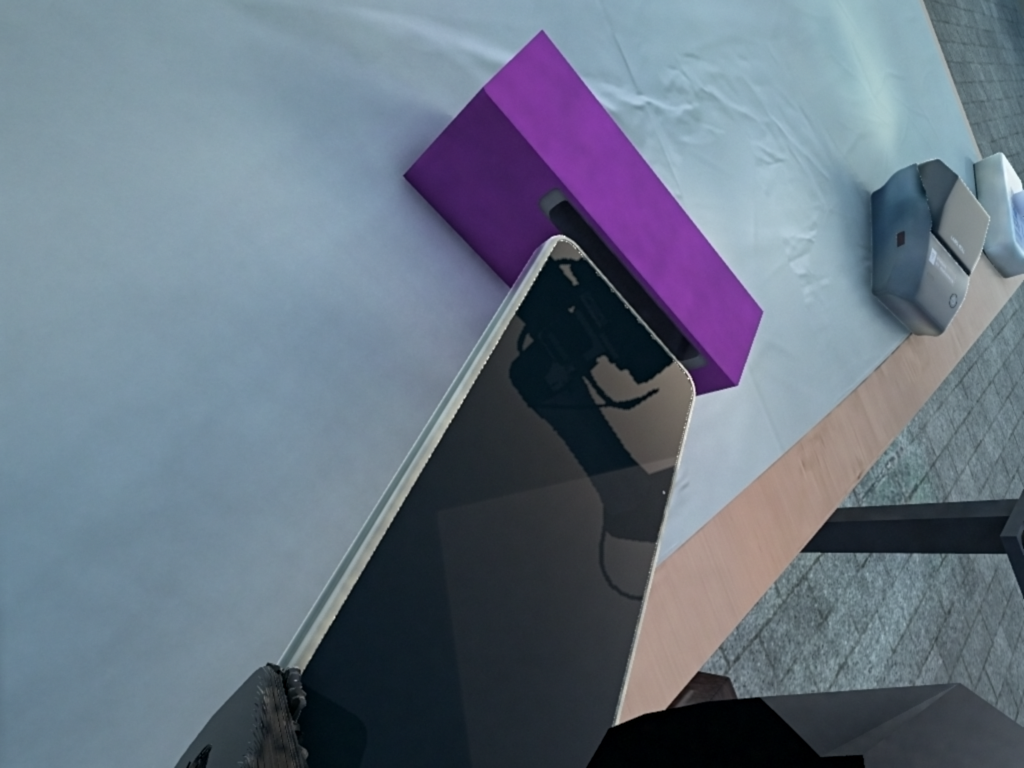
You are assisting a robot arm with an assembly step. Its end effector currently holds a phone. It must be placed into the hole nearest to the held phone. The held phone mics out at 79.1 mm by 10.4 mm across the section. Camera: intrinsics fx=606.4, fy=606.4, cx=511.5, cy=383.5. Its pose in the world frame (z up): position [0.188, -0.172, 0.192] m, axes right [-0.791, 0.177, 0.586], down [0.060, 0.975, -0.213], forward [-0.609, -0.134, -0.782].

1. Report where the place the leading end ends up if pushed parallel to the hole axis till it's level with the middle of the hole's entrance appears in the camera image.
(638, 286)

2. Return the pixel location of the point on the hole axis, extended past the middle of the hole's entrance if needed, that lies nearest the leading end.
(610, 314)

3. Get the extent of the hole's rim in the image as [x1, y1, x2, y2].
[545, 198, 700, 362]

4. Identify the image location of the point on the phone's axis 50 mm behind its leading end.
(584, 414)

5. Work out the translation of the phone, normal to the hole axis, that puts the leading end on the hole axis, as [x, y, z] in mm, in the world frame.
[1.5, -1.6, -4.6]

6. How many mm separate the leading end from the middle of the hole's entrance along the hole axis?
15 mm

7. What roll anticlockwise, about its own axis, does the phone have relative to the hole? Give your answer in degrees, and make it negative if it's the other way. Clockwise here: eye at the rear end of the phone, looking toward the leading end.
0

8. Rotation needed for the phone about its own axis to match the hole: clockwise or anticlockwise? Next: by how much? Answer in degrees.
0°

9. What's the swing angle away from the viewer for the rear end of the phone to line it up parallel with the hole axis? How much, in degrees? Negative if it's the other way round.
8

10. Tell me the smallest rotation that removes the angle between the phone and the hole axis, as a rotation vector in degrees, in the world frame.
[-6, 6, 0]

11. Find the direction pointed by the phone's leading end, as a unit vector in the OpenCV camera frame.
[0.36, -0.67, 0.65]

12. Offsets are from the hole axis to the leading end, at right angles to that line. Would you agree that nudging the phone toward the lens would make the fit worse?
Yes

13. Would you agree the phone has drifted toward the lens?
Yes

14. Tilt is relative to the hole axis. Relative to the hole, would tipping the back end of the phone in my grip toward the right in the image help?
No

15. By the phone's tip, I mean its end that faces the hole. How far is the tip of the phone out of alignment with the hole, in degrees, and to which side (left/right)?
4 degrees, left

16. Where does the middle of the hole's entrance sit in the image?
(625, 286)

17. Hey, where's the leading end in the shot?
(624, 314)

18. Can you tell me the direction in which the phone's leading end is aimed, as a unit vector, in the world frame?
[-0.72, -0.68, -0.15]

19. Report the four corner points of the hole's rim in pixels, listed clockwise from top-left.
(545, 213), (565, 198), (700, 355), (677, 362)

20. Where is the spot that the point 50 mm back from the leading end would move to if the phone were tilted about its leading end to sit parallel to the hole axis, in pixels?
(567, 420)
